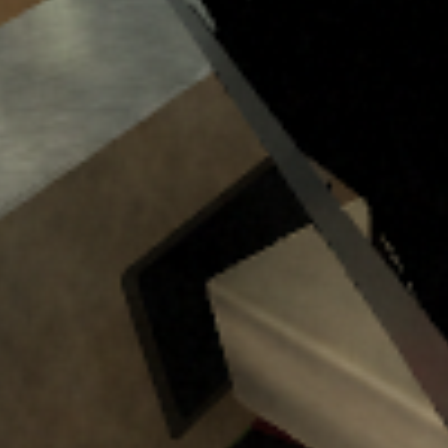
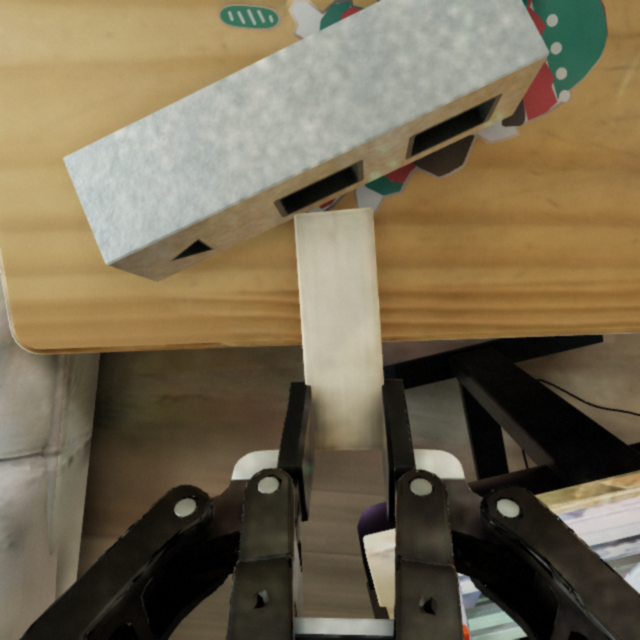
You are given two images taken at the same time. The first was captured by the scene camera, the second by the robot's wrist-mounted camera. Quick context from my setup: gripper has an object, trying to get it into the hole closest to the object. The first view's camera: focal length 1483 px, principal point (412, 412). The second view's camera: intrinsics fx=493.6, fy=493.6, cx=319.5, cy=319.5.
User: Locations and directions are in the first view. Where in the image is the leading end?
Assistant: (322, 283)

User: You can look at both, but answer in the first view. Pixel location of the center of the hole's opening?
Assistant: (239, 281)

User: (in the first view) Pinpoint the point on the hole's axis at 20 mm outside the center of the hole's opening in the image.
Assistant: (415, 299)

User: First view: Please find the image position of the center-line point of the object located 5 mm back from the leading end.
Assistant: (355, 300)

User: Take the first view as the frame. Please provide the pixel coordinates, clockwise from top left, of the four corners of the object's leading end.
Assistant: (201, 279), (408, 166), (427, 286), (234, 402)

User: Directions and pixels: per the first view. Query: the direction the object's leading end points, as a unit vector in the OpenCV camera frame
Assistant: [-0.65, -0.39, 0.65]

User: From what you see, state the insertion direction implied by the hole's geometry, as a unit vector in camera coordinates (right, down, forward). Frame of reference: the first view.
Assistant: [-0.86, -0.13, 0.49]

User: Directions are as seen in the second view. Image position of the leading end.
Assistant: (334, 214)

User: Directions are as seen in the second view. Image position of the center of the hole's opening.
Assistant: (320, 190)

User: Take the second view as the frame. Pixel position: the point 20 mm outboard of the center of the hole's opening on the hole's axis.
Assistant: (345, 245)

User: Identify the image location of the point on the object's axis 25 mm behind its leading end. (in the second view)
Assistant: (339, 291)

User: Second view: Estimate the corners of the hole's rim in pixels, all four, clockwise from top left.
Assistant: (279, 200), (357, 163), (358, 181), (287, 214)

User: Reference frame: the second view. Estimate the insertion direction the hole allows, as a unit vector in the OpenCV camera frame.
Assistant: [-0.41, -0.91, 0.10]

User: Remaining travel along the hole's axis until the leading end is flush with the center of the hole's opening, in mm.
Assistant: 9 mm

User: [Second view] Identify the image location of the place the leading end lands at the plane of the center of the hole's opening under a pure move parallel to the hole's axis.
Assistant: (322, 189)

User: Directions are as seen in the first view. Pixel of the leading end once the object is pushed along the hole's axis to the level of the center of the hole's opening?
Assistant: (243, 275)

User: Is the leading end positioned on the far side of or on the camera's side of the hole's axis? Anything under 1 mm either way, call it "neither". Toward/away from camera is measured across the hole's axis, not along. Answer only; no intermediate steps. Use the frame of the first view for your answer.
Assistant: neither

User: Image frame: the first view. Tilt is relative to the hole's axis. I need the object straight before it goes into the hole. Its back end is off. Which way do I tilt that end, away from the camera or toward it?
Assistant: Away from the camera.

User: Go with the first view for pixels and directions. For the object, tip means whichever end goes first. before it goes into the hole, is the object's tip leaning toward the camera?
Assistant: no

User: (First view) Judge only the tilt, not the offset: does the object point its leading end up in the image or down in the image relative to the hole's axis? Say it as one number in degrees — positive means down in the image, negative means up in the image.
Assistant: -15.3

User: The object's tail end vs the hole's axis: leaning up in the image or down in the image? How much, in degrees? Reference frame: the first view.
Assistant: 15.3° down

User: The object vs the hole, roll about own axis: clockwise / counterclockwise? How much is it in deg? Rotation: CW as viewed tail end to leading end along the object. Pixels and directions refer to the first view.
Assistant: 2.0° counterclockwise

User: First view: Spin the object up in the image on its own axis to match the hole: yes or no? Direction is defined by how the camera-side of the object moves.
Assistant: Yes
